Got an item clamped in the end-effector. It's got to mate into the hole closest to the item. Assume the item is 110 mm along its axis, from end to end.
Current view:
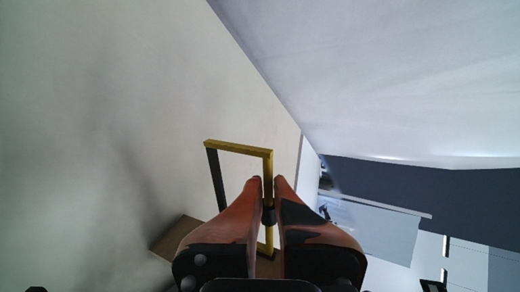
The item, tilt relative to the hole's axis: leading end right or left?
left
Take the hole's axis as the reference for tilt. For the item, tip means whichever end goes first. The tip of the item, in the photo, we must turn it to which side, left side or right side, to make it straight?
right
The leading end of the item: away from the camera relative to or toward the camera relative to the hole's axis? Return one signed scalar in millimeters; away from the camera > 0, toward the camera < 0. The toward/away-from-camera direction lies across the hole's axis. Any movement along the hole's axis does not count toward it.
2.5
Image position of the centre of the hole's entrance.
(248, 246)
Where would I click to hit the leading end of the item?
(246, 242)
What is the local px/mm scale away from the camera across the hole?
1.0
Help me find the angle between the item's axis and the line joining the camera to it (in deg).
33
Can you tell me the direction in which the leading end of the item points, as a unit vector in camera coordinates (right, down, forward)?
[0.04, 0.89, 0.45]
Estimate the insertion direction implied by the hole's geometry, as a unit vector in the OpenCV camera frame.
[0.12, 0.88, 0.45]
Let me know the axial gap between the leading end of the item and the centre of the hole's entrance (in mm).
2.5
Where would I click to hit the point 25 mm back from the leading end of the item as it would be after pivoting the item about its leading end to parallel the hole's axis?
(242, 226)
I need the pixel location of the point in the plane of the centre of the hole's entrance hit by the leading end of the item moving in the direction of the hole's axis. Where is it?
(247, 244)
